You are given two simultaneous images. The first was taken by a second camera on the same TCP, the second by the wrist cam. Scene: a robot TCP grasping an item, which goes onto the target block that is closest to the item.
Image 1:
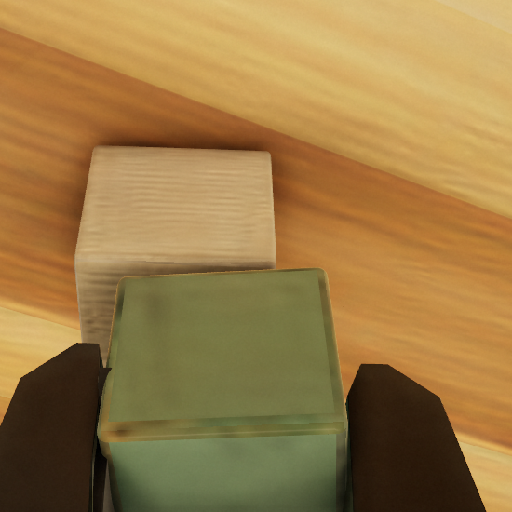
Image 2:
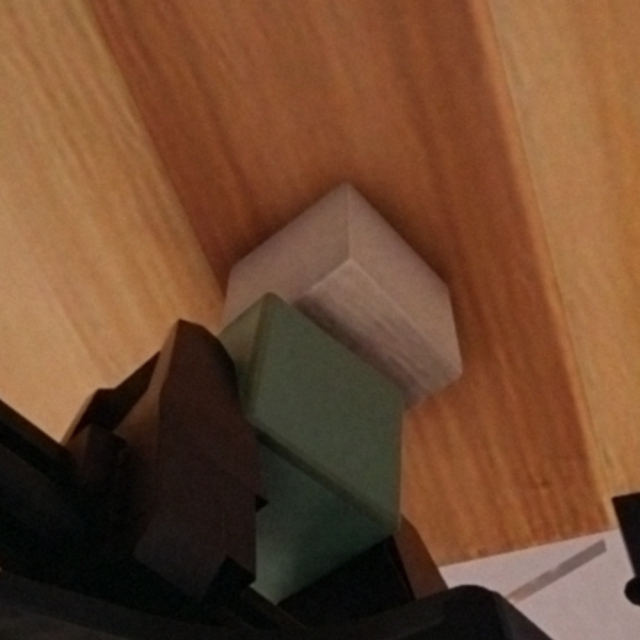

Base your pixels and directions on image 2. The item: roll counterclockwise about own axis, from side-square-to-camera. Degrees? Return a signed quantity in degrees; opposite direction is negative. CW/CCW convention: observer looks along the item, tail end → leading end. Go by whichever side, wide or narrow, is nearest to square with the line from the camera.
-34

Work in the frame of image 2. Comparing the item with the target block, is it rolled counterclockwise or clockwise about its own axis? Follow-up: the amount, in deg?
counterclockwise, 6°

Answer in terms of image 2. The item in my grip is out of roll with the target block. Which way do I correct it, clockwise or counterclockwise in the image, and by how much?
Clockwise, by 6°.

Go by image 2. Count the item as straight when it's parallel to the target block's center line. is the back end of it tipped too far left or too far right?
left

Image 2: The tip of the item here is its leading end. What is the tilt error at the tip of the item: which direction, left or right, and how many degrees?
Right, 4°

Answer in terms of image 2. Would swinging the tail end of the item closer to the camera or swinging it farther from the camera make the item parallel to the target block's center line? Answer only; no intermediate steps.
closer

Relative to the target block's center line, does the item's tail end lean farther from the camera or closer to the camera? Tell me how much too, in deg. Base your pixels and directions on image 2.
farther, 4°

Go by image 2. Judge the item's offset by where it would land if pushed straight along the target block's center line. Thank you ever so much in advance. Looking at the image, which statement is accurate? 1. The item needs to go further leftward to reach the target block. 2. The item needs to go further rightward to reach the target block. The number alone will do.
2

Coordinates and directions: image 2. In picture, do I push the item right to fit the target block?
Yes

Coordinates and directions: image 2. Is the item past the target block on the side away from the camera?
No

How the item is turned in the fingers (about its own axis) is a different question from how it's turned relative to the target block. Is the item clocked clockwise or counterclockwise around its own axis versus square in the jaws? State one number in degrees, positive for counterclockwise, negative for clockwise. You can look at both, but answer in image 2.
6
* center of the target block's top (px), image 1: (174, 330)
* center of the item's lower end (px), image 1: (228, 346)
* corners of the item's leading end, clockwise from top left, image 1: (116, 272), (327, 262), (327, 412), (142, 420)
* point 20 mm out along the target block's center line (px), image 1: (168, 435)
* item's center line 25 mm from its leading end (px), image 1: (227, 484)
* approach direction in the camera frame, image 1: [0.02, -0.68, 0.73]
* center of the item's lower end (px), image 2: (276, 389)
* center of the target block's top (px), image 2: (340, 366)
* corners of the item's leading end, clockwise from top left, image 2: (150, 387), (270, 284), (407, 391), (282, 478)
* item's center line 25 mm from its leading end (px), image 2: (257, 506)
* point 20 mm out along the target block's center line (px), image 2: (341, 445)
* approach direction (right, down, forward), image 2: [0.04, -0.56, 0.83]
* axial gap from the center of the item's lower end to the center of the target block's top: 8.7 mm
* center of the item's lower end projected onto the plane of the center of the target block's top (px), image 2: (279, 357)
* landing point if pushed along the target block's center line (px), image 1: (228, 303)

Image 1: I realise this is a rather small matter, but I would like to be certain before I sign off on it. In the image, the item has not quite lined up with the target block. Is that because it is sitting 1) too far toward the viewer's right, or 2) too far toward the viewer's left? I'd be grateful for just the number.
1

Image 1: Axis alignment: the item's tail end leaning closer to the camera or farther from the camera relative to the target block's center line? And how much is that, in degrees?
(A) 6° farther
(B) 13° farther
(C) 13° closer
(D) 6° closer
D

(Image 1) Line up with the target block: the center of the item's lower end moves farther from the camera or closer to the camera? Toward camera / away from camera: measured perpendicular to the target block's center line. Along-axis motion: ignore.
farther

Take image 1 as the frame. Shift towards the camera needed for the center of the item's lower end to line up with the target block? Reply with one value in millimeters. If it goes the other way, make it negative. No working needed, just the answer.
-6.5
